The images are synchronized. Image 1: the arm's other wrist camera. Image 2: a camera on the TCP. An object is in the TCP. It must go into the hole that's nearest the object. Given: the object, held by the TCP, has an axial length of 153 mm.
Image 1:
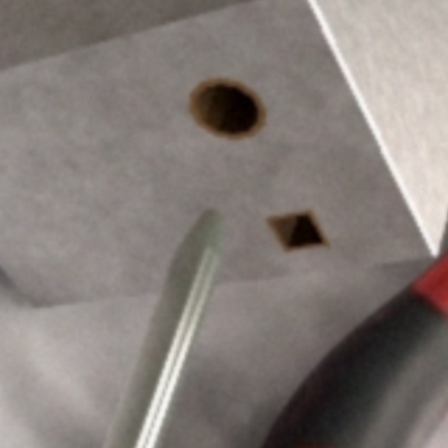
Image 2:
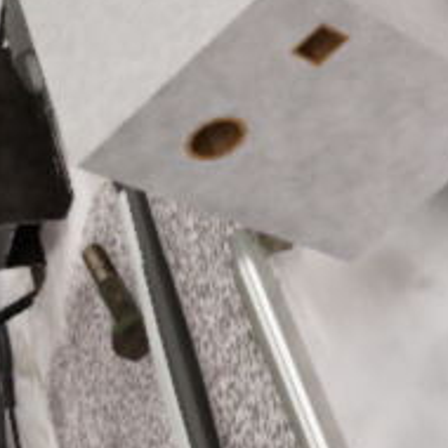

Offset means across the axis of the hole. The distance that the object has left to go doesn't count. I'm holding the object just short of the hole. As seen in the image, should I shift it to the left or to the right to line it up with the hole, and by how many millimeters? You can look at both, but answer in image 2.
To the right, 2.3 mm
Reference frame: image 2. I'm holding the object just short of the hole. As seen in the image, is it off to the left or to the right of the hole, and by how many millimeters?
To the left, 2.3 mm
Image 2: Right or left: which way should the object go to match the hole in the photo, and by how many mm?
Right, 2.3 mm
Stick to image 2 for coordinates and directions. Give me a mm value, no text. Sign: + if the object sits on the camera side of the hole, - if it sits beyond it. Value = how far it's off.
3.1
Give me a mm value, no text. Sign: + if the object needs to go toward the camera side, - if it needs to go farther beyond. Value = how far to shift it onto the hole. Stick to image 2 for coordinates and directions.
-3.1
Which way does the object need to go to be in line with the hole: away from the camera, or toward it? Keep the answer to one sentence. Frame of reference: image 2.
It needs to go away from the camera.
